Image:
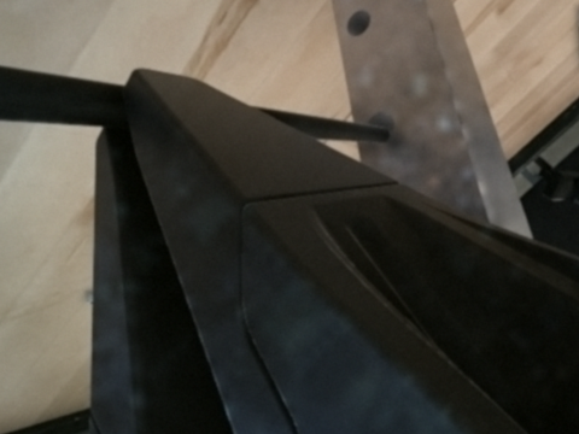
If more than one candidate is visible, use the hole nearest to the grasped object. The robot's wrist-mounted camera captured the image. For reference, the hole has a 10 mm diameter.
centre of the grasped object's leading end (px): (386, 135)
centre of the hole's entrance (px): (380, 127)
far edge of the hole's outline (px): (368, 122)
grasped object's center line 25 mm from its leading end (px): (339, 130)
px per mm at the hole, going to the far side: 2.6
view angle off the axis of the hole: 33.9°
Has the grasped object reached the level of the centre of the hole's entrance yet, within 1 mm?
yes
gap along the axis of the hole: 1 mm
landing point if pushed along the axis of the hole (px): (387, 135)
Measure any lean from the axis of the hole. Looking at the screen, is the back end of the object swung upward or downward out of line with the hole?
downward
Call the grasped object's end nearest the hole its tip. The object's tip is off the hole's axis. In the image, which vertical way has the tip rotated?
Up
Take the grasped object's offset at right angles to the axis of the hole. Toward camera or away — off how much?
4 mm toward the camera.
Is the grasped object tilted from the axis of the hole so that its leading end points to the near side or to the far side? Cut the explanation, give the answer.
far side
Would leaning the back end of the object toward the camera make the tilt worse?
Yes
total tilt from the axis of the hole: 9.5°
